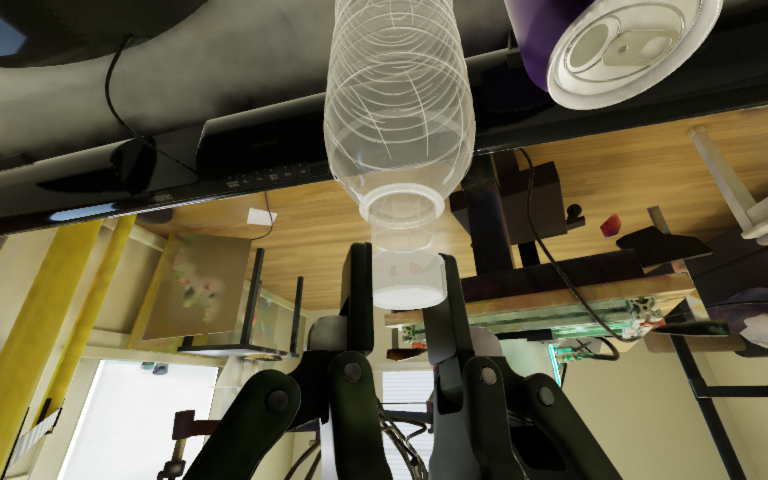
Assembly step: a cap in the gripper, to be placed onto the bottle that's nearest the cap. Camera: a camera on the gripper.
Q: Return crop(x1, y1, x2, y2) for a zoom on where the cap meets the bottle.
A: crop(320, 200, 450, 330)
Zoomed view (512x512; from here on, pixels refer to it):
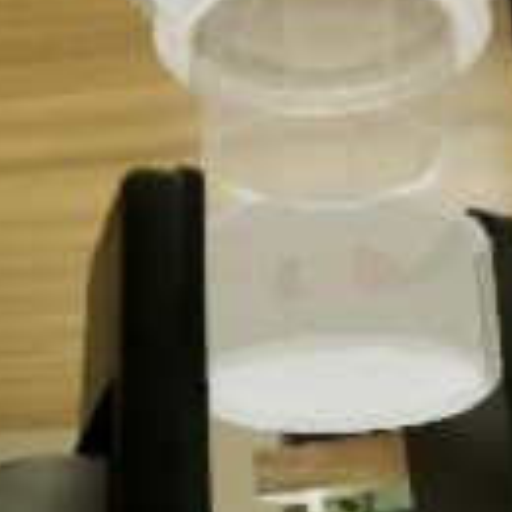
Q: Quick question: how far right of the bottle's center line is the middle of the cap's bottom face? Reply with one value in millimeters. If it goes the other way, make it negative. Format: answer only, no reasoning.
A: 0
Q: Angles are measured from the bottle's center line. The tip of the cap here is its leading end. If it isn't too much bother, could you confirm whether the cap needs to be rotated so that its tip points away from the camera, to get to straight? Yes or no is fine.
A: No
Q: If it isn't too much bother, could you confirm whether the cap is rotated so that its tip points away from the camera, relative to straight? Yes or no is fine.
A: Yes
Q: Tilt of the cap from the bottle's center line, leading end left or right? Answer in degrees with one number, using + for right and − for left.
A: 0
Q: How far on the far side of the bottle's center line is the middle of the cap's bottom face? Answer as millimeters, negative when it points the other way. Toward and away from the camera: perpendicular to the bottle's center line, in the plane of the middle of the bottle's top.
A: 7
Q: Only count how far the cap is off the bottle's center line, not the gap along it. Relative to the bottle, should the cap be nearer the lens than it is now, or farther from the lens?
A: Nearer
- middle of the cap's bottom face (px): (332, 253)
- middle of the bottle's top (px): (325, 160)
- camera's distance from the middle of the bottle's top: 10.8 cm
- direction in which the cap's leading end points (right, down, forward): [-0.01, -0.89, 0.45]
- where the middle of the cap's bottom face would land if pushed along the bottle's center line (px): (329, 188)
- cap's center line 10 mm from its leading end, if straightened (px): (336, 358)
